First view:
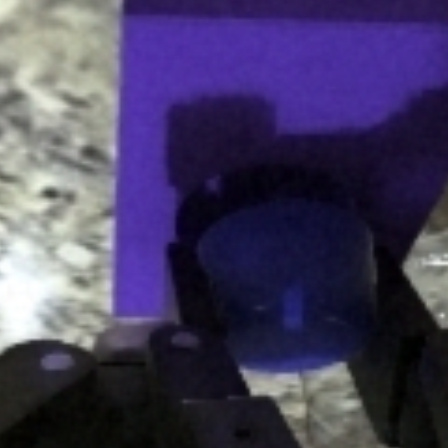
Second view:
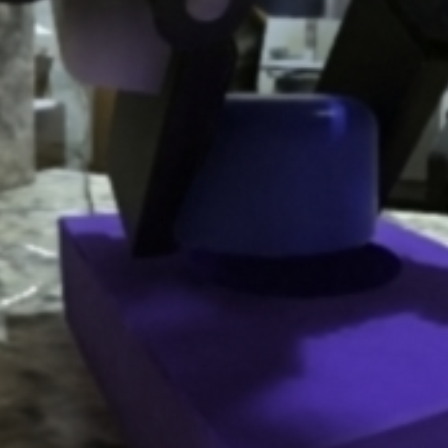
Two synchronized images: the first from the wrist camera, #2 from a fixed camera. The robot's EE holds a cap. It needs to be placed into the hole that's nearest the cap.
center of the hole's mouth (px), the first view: (263, 222)
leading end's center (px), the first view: (282, 246)
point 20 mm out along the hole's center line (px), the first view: (272, 316)
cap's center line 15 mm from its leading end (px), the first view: (288, 320)
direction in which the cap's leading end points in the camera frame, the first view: [0.00, -0.91, 0.42]
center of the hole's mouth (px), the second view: (295, 259)
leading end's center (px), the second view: (272, 230)
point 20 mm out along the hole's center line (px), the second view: (298, 128)
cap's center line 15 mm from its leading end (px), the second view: (273, 130)
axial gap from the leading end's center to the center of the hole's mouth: 4.6 mm
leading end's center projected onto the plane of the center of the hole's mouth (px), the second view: (272, 259)
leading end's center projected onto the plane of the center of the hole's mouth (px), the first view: (280, 225)

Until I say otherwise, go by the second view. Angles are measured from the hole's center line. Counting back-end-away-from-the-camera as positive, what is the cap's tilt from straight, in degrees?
3 degrees

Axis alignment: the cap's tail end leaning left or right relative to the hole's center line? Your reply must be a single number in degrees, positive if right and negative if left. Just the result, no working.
-1

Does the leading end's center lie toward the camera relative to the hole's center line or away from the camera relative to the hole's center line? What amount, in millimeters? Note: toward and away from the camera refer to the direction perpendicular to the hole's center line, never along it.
0.6 mm toward
